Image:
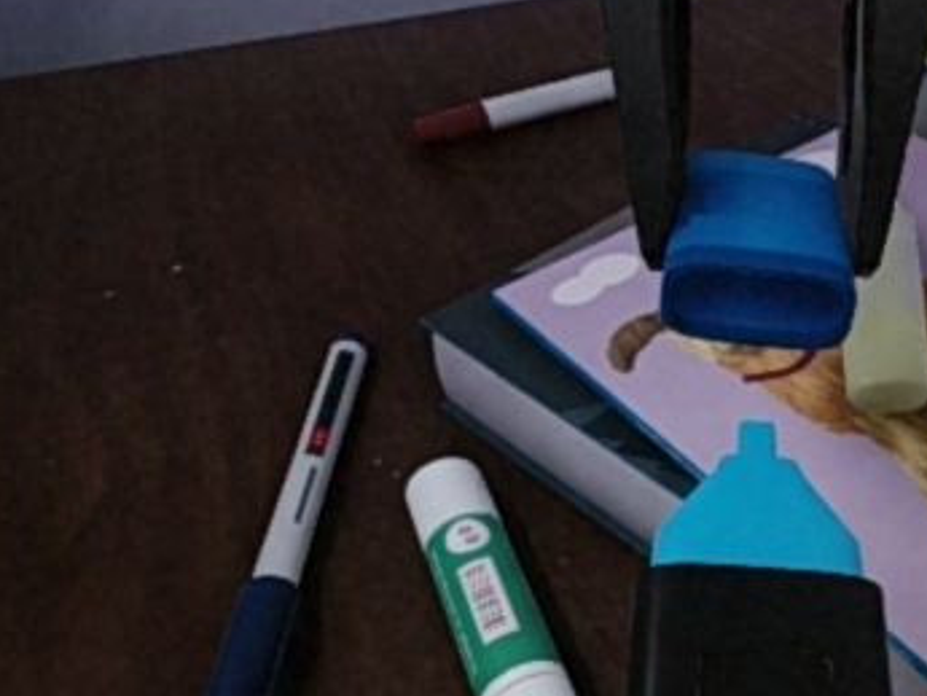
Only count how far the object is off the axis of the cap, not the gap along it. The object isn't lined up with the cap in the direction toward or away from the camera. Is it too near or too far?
Too far
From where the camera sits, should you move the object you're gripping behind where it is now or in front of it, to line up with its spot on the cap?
In front
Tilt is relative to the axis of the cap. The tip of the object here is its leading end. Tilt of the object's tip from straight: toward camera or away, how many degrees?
Toward, 6°
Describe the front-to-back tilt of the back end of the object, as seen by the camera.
Leaning away from the camera
